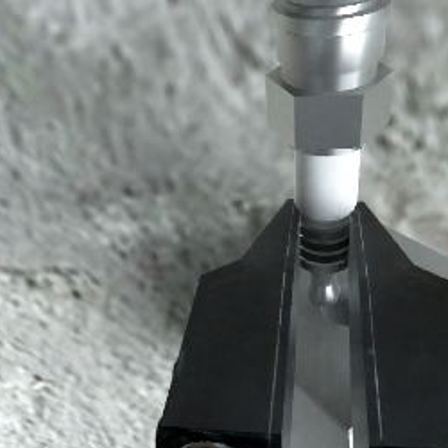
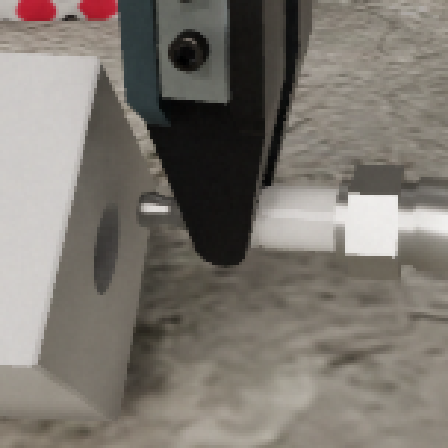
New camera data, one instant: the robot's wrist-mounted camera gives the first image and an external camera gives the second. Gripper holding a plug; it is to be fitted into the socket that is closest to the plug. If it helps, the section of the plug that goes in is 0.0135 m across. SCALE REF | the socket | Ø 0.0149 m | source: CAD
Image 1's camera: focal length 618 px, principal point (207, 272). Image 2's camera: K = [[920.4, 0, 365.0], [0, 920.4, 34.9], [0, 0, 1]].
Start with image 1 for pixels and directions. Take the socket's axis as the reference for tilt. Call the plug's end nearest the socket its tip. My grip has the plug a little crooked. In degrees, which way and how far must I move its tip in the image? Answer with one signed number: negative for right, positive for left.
-7°

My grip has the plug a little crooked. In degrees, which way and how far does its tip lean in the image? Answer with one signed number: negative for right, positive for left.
7°

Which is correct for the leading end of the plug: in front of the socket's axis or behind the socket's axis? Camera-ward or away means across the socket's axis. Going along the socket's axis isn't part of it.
in front

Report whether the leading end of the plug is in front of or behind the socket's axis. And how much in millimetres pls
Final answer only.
3.0 mm in front

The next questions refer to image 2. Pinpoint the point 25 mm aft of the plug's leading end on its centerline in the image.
(287, 217)

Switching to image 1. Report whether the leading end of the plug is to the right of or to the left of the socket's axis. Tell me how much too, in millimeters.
6.7 mm left

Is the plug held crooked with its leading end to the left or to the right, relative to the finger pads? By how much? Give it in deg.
1° right

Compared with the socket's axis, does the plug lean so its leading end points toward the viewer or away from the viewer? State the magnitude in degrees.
5° away

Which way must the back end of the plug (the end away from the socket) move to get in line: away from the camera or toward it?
Away from the camera

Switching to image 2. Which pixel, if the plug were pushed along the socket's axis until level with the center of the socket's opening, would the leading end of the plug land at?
(116, 208)

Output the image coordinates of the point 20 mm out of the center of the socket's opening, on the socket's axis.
(229, 253)

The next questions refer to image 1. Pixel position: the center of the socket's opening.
(359, 302)

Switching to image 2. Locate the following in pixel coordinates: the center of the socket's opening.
(107, 247)

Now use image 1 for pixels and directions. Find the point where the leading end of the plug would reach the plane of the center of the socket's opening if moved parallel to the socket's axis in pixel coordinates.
(325, 314)

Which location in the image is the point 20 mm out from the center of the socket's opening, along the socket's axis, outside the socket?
(350, 213)

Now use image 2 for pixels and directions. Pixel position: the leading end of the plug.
(142, 209)

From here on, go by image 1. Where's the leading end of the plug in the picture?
(323, 296)

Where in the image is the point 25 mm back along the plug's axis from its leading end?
(325, 184)

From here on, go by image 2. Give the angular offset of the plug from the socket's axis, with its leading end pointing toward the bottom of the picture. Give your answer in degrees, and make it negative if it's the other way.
0
